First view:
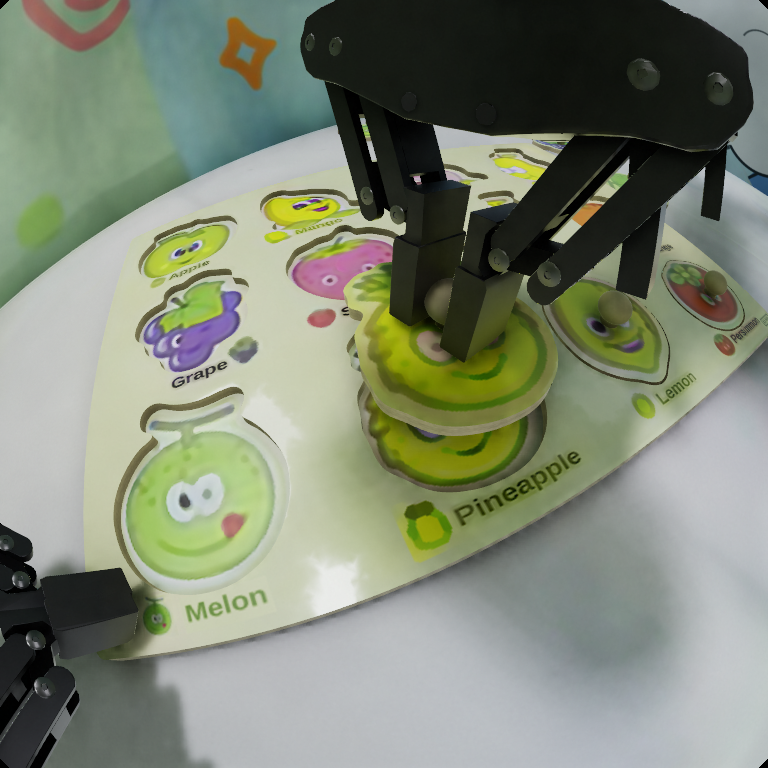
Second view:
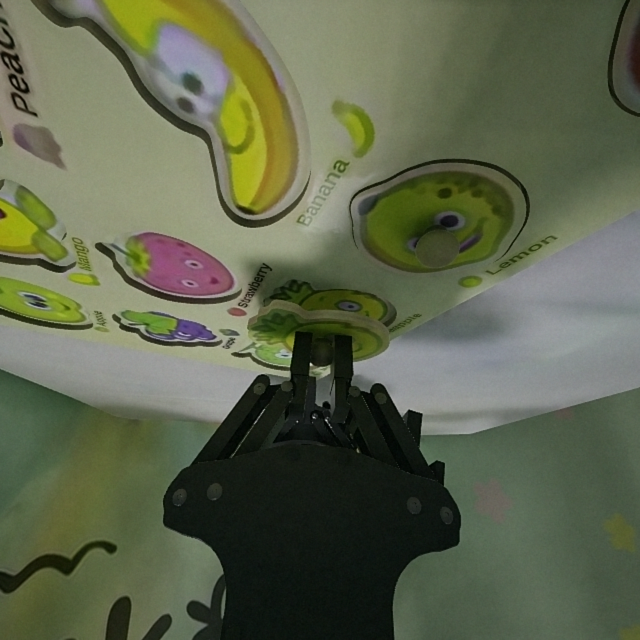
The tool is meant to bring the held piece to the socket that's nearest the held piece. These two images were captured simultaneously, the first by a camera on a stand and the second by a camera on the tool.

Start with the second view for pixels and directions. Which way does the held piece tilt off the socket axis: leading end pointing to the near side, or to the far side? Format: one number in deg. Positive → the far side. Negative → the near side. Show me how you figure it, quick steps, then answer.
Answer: Leading end at [319, 332]
10 mm back along its center line: [317, 353]
If it were straight, that would be at [318, 353]
The difference has a component of 0.1 px to the near side
At about 0.81 px/mm, that's 0.1 / 0.81 = 0.1 mm
Its back end leans asin(0.1 / 10) = 1° that way, so its leading end points to the far side
=> 1

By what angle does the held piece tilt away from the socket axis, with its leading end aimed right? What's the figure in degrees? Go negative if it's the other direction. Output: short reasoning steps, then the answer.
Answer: Leading end at [319, 332]
10 mm back along its center line: [317, 353]
If it were straight, that would be at [318, 353]
The difference has a component of 0.2 px left
At about 2.28 px/mm, that's 0.2 / 2.28 = 0.1 mm
Its back end leans asin(0.1 / 10) = 1° that way, so its leading end points right
=> 1

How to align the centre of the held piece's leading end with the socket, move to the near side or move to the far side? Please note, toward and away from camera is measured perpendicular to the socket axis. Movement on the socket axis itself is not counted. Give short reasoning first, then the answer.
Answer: The second view: leading end at [319, 332], socket at [330, 313]
The first view: leading end at [443, 330], socket at [442, 382]
Let g be the gap along the axis, d the offset away from the second view's camera, and s the offset to the right in the second view
s ≈ -4.7 mm
In the second view it looks 8.8 mm out along the axis: 0.88 g + 0.47 d + 0.01 s = 8.8
In the first view it looks 13.5 mm out along the axis: 0.61 g - 0.68 d - 0.42 s = 13.5
Solving: g = 12.9 mm, d = -5.4 mm
=> far side

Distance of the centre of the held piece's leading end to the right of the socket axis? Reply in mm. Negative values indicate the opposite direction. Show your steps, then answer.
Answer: Leading end at [319, 332], socket at [330, 313]
Gap along the axis ≈ 12.9 mm
Pushed straight in, it lands at [320, 307]
Its miss has a component of 9.9 px left
Scale that way ≈ 2.09 px/mm
Offset = 9.9 / 2.09 = 4.7 mm
=> -4.7
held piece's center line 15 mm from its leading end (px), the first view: [446, 285]
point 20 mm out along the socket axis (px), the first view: [447, 331]
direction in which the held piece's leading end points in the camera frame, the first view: [0.06, 0.61, 0.79]
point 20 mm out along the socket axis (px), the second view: [328, 352]
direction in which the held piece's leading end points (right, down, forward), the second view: [0.06, -0.89, 0.46]
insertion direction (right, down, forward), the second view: [0.05, -0.89, 0.45]
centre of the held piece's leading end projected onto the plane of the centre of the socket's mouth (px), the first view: [440, 362]

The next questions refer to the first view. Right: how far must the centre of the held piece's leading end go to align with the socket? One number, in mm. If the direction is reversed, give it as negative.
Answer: 1.0

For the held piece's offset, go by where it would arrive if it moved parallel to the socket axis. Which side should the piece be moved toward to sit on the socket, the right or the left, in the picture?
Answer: right
